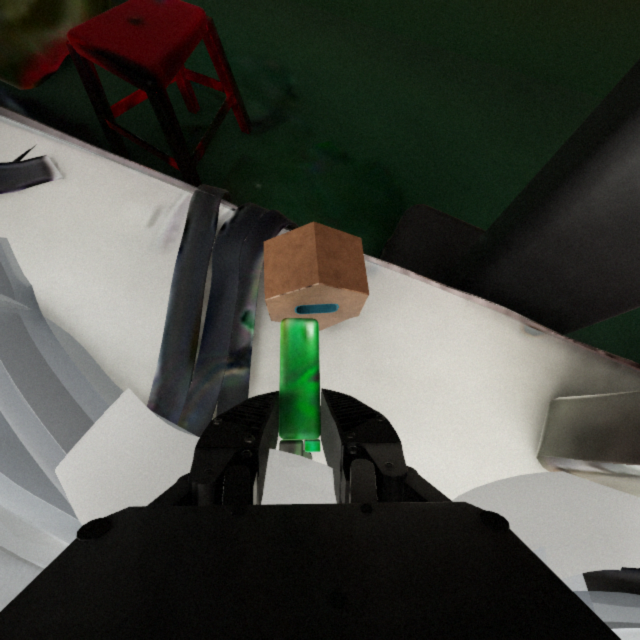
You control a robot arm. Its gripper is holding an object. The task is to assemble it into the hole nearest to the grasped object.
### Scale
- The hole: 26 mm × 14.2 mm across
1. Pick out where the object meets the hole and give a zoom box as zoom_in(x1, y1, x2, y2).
zoom_in(170, 250, 420, 500)
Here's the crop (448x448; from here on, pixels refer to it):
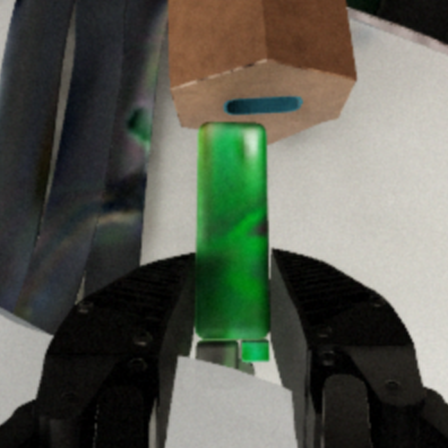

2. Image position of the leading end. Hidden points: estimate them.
x=232, y=123

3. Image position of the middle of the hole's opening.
x=262, y=105

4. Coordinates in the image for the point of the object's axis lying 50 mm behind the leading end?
x=230, y=277

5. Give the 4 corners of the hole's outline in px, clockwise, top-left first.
x=226, y=100, x=300, y=96, x=296, y=111, x=227, y=115

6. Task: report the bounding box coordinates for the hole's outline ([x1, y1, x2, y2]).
[226, 96, 300, 115]

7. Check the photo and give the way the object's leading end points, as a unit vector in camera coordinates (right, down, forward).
[0.00, -0.96, 0.28]

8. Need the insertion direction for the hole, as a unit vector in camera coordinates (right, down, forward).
[-0.08, -0.94, 0.34]

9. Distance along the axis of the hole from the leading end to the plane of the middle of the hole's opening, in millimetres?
9.5 mm

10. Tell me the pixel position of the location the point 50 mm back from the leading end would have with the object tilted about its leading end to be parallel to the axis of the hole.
x=241, y=276

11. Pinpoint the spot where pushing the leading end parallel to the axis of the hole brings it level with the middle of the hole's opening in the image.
x=230, y=98

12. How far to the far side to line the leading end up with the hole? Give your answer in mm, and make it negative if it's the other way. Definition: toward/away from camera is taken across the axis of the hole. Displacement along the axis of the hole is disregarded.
9.2

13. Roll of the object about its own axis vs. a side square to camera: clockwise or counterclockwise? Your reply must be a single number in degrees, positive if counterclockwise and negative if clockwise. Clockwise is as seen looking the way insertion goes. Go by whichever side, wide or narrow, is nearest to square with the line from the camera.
-1

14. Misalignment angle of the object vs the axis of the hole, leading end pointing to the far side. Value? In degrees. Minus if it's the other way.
-4

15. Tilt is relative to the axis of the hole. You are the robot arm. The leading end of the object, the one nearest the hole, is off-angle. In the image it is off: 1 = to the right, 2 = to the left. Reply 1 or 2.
1
